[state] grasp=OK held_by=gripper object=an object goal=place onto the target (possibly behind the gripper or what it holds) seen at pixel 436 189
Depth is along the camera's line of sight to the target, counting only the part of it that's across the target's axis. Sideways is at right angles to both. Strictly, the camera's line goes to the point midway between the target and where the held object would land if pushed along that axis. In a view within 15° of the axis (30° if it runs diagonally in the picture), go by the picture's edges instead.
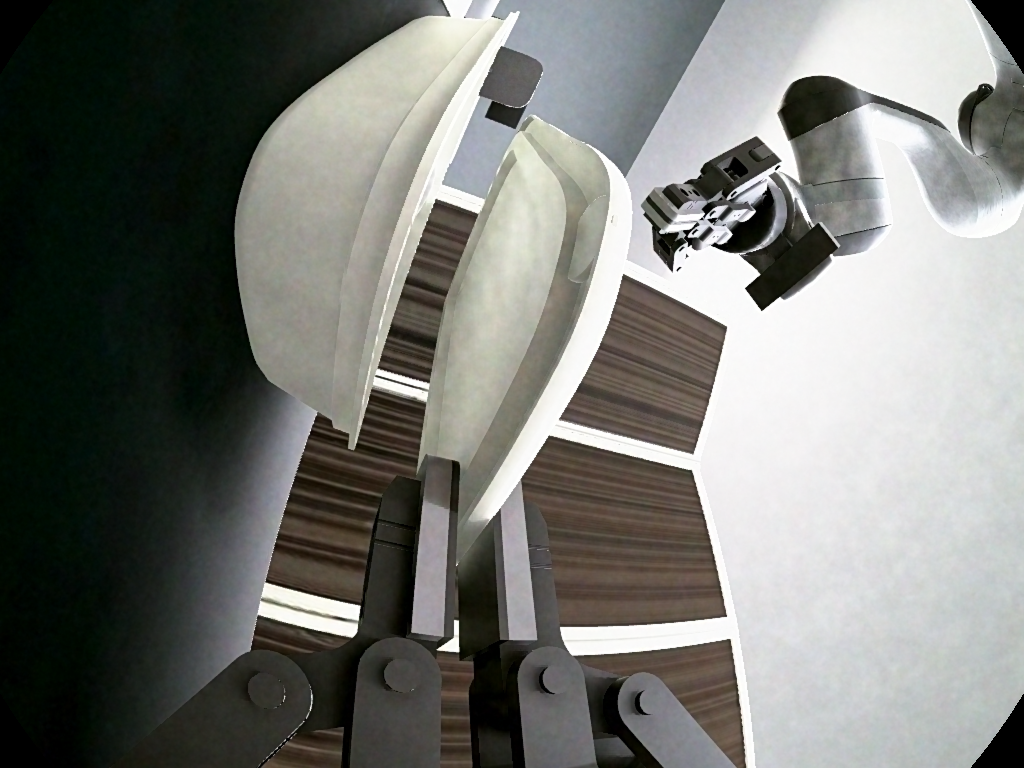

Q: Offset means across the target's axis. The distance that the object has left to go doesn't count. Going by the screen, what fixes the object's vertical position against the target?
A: Bring it higher
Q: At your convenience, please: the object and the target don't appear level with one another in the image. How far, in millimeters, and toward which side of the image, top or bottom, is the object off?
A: Toward the bottom, 26 mm
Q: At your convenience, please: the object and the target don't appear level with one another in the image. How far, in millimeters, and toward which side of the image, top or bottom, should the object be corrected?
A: Toward the top, 26 mm
